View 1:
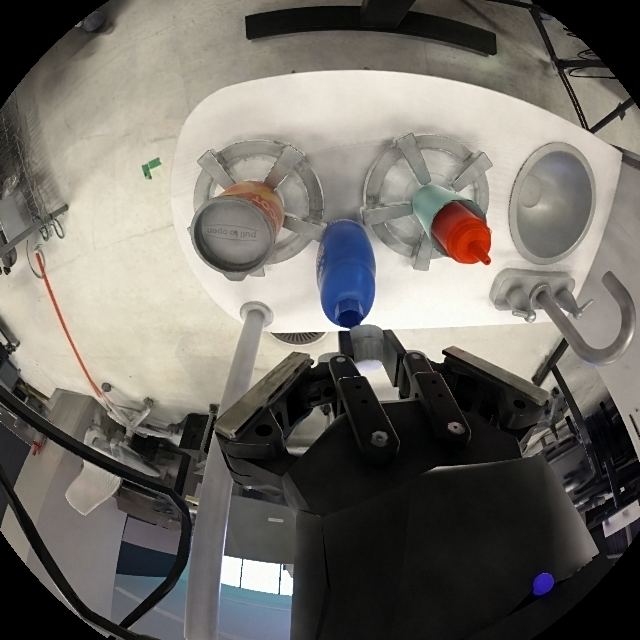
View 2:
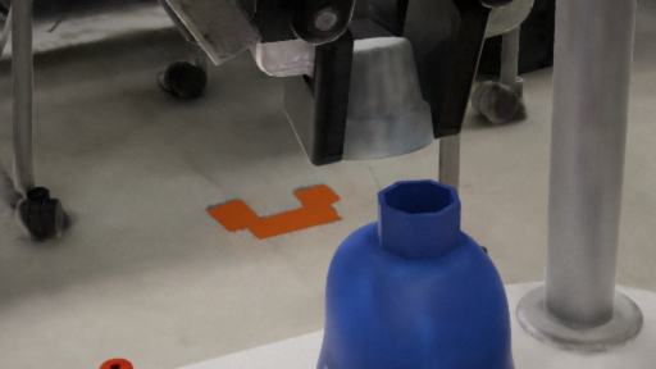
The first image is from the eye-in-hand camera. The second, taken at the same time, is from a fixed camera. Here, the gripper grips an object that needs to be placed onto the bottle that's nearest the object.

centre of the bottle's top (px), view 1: (349,318)
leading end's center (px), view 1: (364,333)
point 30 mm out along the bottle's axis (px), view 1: (352,351)
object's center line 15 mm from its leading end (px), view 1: (366,354)
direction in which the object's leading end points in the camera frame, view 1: [-0.01, -0.83, 0.56]
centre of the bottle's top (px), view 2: (419,197)
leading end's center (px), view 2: (379,147)
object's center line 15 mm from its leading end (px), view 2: (370,81)
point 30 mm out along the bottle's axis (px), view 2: (420,75)
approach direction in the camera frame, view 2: [0.02, 0.89, 0.45]
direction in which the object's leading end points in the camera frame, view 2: [0.14, 0.96, 0.23]
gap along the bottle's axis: 13.9 mm
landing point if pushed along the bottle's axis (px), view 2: (379,203)
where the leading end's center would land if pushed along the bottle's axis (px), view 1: (362,320)

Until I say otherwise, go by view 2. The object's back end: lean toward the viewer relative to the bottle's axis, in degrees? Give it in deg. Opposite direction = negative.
-13

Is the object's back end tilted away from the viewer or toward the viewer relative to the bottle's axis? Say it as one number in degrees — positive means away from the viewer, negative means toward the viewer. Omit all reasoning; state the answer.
13

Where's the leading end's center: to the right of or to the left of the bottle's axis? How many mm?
left, 9.0 mm

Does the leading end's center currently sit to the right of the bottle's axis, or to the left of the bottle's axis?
left

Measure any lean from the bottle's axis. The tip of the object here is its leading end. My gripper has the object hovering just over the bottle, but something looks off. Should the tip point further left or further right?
Further left.

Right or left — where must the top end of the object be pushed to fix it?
It must be pushed to the right.

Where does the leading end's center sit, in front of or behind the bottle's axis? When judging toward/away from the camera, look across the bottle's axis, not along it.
in front

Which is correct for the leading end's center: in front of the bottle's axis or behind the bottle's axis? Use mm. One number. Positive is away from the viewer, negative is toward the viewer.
-2.8
